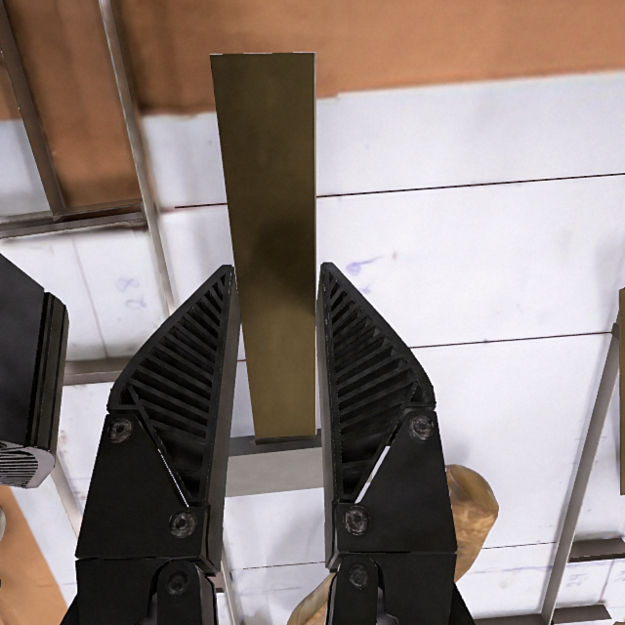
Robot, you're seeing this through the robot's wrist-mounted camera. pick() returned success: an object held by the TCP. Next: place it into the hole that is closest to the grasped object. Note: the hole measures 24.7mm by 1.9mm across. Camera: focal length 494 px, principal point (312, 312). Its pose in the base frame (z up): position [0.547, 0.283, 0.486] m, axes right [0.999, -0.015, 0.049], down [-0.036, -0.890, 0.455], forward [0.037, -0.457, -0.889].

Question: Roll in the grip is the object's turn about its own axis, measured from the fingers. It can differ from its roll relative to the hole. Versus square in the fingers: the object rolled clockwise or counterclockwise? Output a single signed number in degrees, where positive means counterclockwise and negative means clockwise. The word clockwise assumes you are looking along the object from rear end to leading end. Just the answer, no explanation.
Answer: 2.2
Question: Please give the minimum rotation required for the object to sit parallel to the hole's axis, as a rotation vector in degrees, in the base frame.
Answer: [14, -1, 4]
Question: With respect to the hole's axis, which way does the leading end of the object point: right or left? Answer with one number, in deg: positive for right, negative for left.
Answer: -6.5
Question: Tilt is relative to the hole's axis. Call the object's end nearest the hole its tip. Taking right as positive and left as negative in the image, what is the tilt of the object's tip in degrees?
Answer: -6.5°
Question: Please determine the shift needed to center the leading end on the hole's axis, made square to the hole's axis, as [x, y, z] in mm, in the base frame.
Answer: [-0.2, -0.1, 0.3]
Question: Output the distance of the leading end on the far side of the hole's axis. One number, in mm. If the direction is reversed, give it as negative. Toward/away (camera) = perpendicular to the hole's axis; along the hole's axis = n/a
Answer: 0.3
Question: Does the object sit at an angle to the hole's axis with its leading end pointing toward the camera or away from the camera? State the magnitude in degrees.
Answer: Toward, 12.8°
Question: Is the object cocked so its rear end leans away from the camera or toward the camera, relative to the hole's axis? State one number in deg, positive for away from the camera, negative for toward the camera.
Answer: 12.8
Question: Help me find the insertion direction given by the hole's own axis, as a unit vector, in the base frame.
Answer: [0.07, -0.91, -0.40]
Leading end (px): (286, 435)
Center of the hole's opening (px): (286, 439)
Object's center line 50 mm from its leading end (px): (280, 336)
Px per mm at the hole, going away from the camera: 2.4
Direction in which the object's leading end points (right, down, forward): [0.01, 0.80, 0.60]
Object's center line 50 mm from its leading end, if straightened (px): (269, 365)
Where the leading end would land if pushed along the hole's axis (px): (286, 438)
